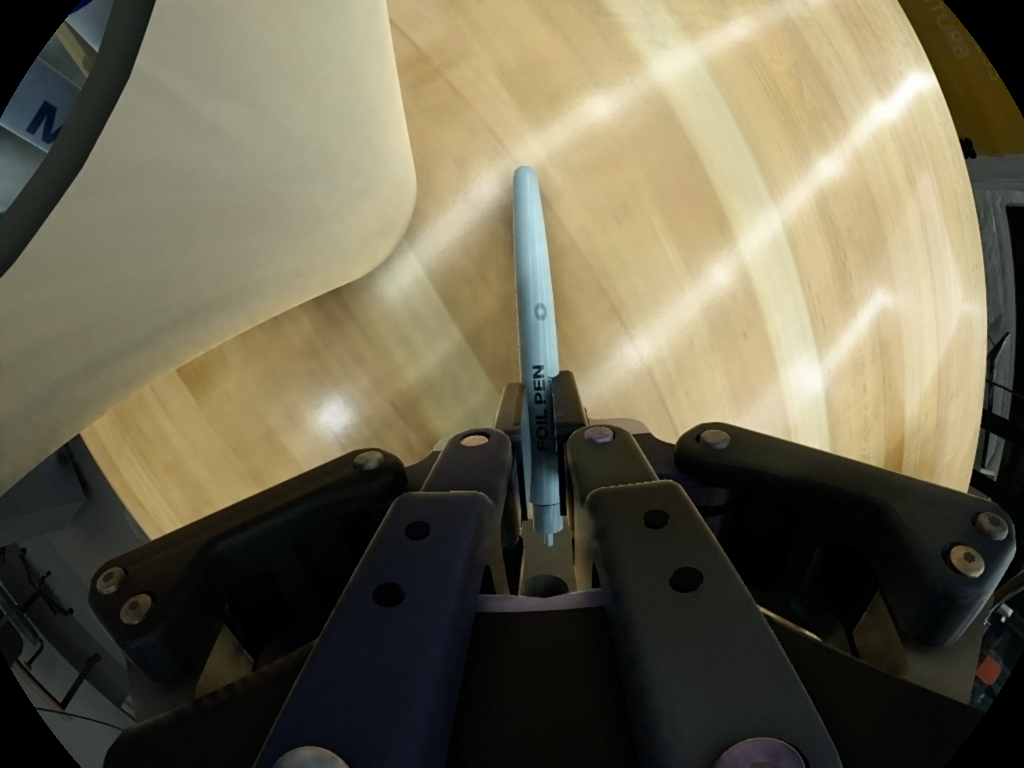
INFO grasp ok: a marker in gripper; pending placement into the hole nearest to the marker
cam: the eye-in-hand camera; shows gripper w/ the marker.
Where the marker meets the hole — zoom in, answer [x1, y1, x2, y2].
[430, 430, 640, 640]
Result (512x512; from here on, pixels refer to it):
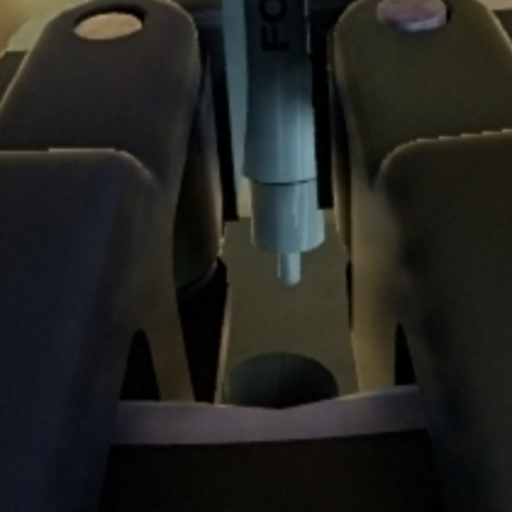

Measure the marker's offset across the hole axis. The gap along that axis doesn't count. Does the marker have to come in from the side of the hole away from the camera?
Yes

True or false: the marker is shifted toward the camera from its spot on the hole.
False

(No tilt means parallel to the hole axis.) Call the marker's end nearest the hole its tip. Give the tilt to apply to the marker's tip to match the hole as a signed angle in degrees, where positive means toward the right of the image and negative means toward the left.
-6°

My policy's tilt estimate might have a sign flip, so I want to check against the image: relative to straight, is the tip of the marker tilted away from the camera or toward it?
The tip is tilted toward the camera.

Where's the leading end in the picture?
(290, 285)

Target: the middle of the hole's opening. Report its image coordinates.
(281, 389)

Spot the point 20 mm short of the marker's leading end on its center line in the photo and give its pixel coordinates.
(282, 125)

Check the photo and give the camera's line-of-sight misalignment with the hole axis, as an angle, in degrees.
45

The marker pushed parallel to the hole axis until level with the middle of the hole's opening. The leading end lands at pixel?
(282, 379)
